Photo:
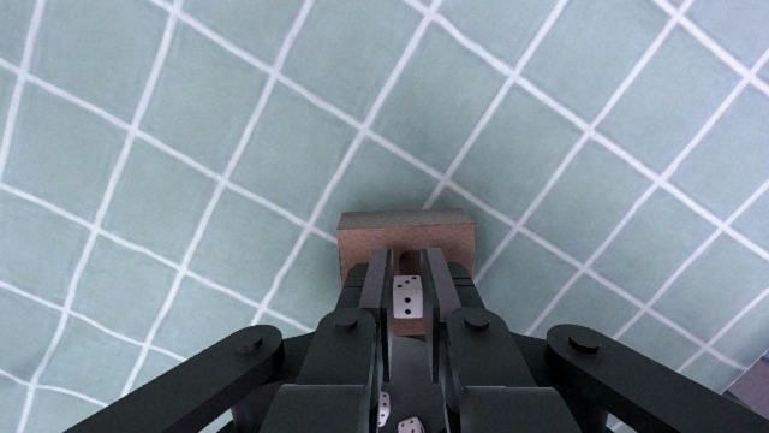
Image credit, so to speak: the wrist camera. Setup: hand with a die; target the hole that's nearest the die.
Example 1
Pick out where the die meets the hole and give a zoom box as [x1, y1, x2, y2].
[320, 180, 480, 340]
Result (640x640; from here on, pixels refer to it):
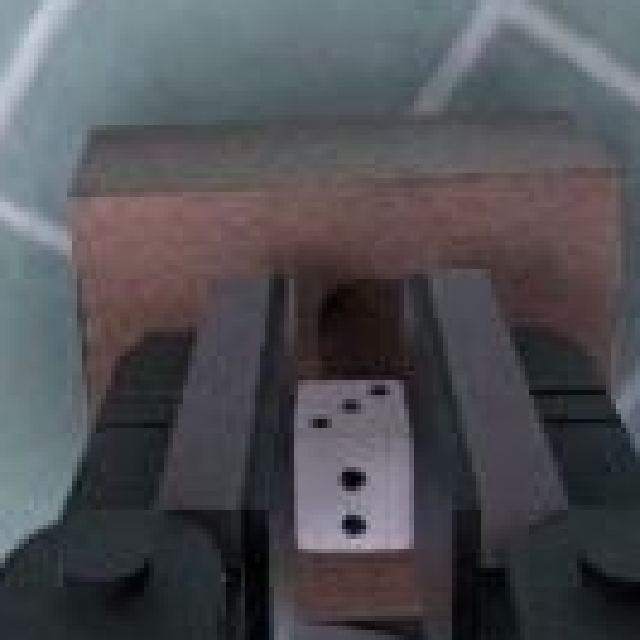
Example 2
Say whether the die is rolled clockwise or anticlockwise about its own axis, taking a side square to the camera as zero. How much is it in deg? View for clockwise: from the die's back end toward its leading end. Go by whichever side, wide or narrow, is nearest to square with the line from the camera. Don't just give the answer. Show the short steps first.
Across its leading end, its midline runs from (290, 429) to (412, 427)
Square to the camera, that would run from (290, 429) to (412, 427)
So it's rolled about 0°
Final answer: 0 degrees
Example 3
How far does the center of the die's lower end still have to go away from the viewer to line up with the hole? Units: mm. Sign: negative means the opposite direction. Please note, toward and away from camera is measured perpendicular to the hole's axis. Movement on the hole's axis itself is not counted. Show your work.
Leading end at (351, 428), hole at (411, 361)
Gap along the axis ≈ 5.8 mm
Pushed straight in, it lands at (345, 397)
Its miss has a component of 20.6 px away from the viewer
Scale that way ≈ 9.38 px/mm
Offset = 20.6 / 9.38 = 2.2 mm
Final answer: -2.2
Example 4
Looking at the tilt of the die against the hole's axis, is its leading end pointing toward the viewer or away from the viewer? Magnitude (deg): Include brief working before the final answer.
Leading end at (351, 428)
10 mm back along its center line: (352, 492)
If it were straight, that would be at (362, 489)
The difference has a component of 1.1 px away from the viewer
At about 10.39 px/mm, that's 1.1 / 10.39 = 0.1 mm
Its back end leans asin(0.1 / 10) = 1° that way, so its leading end points toward the viewer
Final answer: 1 degree toward
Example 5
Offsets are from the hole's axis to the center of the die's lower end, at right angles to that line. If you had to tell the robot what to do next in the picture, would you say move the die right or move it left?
I'd say move it right.
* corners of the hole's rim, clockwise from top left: (317, 281), (503, 273), (499, 437), (322, 446)
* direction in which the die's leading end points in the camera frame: [0.05, -0.32, 0.94]
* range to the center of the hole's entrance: 12.2 cm
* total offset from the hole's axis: 7.2 mm
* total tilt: 5 degrees
